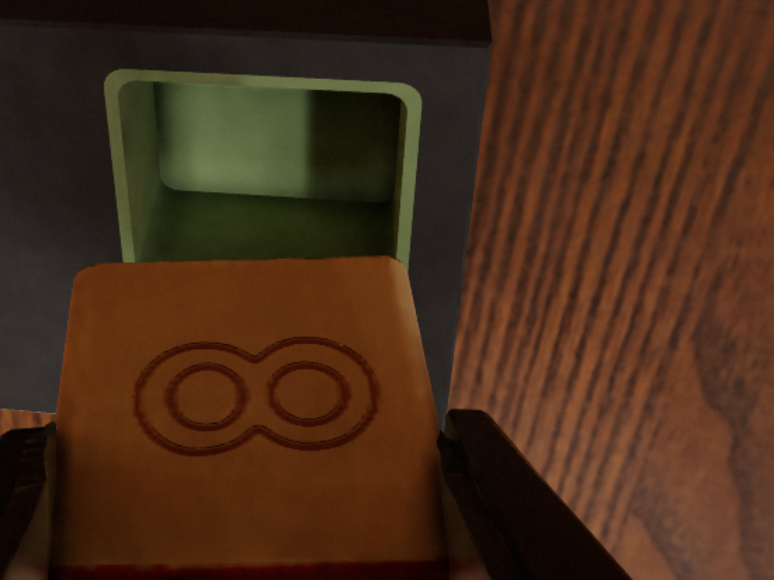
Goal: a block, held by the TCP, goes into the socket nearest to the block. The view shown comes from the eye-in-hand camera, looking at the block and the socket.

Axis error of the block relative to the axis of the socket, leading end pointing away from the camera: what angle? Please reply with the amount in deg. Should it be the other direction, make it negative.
2
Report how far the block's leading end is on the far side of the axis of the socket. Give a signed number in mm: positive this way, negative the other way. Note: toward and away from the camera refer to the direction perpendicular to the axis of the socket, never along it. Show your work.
Leading end at (242, 368), socket at (262, 196)
Gap along the axis ≈ 27.6 mm
Pushed straight in, it lands at (269, 180)
Its miss has a component of 17.4 px closer to the camera
Scale that way ≈ 6.4 px/mm
Offset = 17.4 / 6.4 = 2.7 mm
Answer: -2.7
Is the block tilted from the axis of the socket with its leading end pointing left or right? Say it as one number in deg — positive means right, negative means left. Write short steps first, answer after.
Leading end at (242, 368)
20 mm back along its center line: (248, 560)
If it were straight, that would be at (214, 561)
The difference has a component of 34.0 px right
At about 12.16 px/mm, that's 34.0 / 12.16 = 2.8 mm
Its rear end leans asin(2.8 / 20) = 8° that way, so its leading end points left
Answer: -8
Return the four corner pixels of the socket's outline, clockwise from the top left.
(116, 79), (408, 94), (393, 302), (137, 283)
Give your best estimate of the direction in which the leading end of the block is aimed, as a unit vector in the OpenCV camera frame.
[-0.02, -0.55, 0.83]
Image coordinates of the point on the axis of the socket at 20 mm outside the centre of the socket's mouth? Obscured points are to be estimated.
(242, 326)
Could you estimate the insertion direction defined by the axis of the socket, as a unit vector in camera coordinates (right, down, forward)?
[0.12, -0.56, 0.82]
